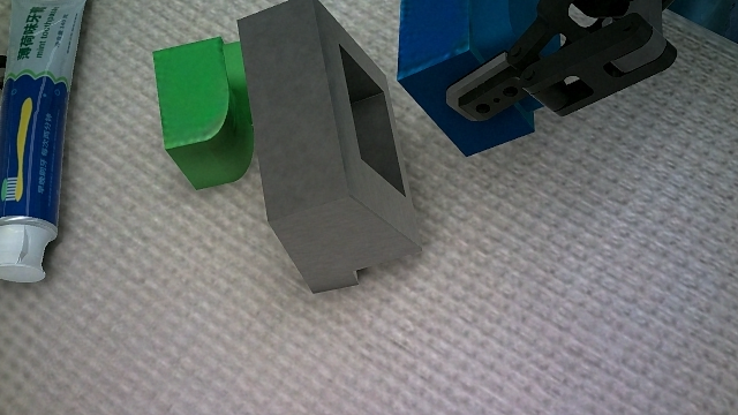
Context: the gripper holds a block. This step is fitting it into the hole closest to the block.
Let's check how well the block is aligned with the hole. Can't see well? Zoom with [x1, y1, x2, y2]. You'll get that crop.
[170, 0, 570, 400]
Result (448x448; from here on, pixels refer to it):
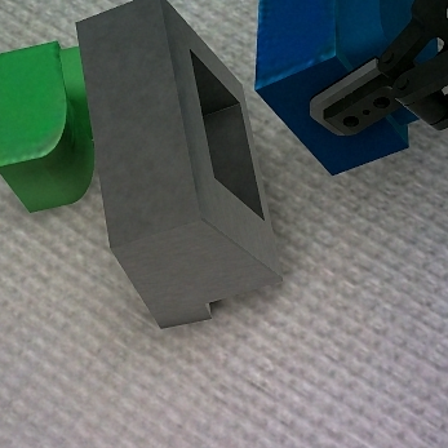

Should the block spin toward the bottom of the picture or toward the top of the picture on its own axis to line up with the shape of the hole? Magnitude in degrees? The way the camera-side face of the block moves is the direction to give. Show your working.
Across its leading end, its midline runs from (256, 36) to (331, 124)
Matched to the hole, that would run from (258, 57) to (329, 104)
So it's rolled about 20° toward the top of the picture
Answer: down, 20°

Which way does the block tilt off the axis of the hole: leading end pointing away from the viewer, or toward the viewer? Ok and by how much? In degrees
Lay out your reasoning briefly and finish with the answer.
If it were straight, the block would be seen about 79° from end-on
It's seen about 68° from end-on
Its tail end leans 79 - 68 = 11° toward the viewer, so its leading end points away from the viewer
Answer: away, 11°

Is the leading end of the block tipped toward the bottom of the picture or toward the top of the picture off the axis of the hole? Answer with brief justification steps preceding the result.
Leading end at (295, 82)
30 mm back along its center line: (355, 56)
If it were straight, that would be at (360, 59)
The difference has a component of 4.1 px toward the top of the picture
At about 2.33 px/mm, that's 4.1 / 2.33 = 1.8 mm
Its tail end leans asin(1.8 / 30) = 3° that way, so its leading end points toward the bottom of the picture
Answer: down

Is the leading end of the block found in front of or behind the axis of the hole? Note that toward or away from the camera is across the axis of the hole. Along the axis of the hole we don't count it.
in front

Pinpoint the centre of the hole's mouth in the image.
(228, 137)

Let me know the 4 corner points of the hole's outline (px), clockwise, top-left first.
(189, 47), (240, 103), (264, 221), (214, 177)

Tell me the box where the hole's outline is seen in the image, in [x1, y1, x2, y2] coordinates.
[189, 47, 264, 221]

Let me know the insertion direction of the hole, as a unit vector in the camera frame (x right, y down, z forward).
[-0.92, 0.29, 0.28]

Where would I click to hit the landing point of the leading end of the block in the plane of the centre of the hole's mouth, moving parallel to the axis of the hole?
(209, 111)

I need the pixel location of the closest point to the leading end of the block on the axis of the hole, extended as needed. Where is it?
(311, 109)

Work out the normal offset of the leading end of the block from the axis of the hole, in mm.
21.7 mm
